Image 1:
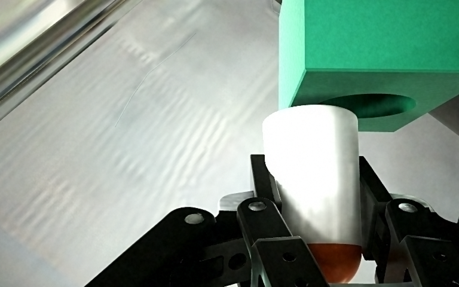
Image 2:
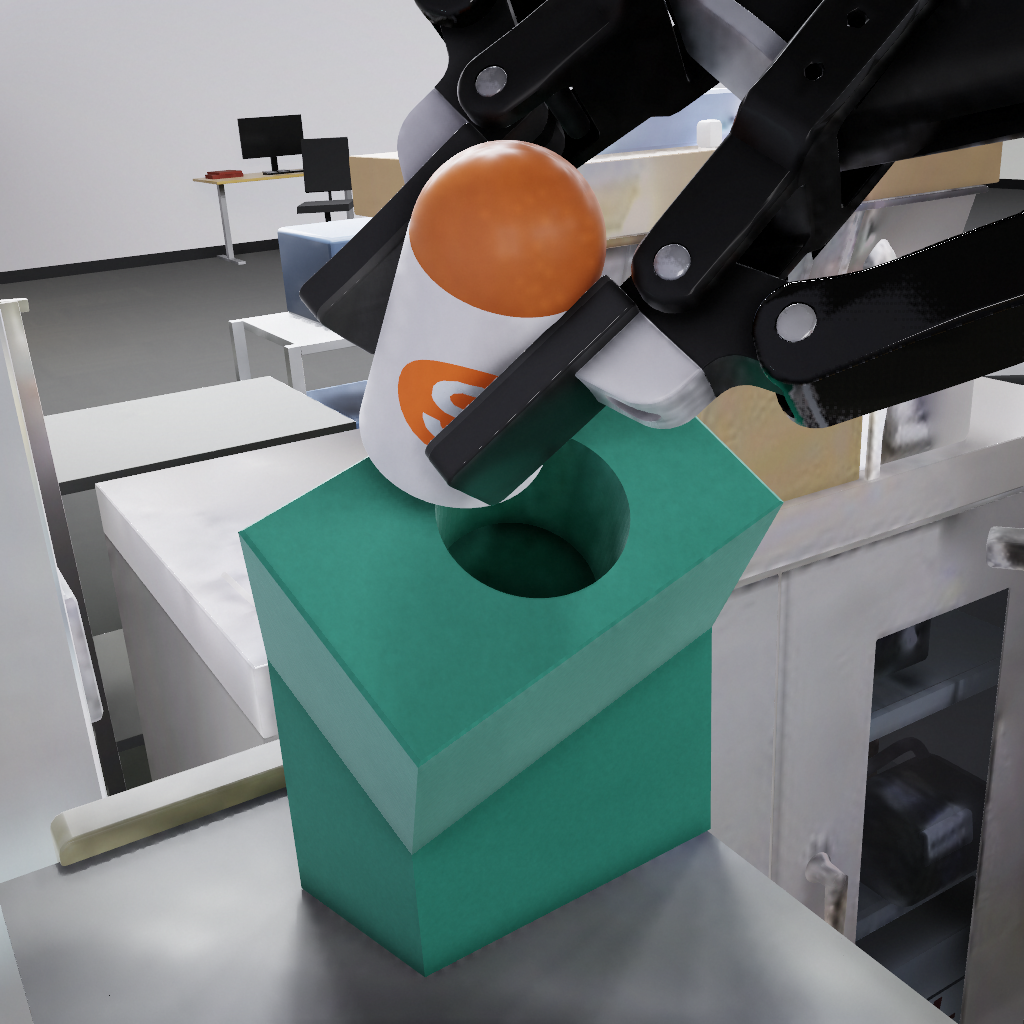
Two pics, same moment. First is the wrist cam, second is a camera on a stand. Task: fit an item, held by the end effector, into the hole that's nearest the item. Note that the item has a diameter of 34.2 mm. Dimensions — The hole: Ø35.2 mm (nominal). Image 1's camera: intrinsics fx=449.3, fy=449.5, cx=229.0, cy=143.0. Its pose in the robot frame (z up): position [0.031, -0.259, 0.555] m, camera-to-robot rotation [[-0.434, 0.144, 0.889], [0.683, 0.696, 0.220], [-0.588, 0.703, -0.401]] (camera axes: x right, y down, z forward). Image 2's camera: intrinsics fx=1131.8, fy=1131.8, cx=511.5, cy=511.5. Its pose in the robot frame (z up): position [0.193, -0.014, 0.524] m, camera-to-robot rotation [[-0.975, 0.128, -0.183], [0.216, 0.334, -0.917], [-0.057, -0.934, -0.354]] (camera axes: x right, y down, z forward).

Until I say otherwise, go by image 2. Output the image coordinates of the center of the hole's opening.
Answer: (533, 510)

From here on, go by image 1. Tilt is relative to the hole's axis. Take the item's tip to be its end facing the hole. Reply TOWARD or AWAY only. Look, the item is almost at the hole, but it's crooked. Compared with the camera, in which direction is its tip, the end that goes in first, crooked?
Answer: AWAY

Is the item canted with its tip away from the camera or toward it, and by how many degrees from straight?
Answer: Tip away from the camera, 8°

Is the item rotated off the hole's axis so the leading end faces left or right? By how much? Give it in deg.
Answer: left, 3 degrees

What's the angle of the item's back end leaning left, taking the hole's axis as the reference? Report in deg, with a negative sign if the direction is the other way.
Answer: -3

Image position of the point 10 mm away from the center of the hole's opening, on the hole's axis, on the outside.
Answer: (364, 134)

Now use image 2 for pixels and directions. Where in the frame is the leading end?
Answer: (453, 432)

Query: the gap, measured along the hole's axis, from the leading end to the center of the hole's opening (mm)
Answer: 4.9 mm

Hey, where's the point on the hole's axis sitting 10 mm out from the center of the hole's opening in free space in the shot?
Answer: (539, 480)

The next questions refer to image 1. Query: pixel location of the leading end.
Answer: (309, 122)

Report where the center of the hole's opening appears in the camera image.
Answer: (364, 107)

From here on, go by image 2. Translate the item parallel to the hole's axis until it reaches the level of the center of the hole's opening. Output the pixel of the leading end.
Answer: (452, 447)

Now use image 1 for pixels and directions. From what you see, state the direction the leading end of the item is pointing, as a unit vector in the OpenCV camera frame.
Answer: [0.00, -0.95, 0.31]

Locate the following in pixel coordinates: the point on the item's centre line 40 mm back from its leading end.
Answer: (315, 232)

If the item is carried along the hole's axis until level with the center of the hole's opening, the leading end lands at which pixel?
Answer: (309, 109)

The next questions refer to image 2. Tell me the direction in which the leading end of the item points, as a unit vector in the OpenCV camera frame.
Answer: [-0.22, 0.56, 0.80]

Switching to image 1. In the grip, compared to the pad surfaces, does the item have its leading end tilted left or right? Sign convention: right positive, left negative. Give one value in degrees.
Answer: 0

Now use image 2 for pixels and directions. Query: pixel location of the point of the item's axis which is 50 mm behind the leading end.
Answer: (514, 219)
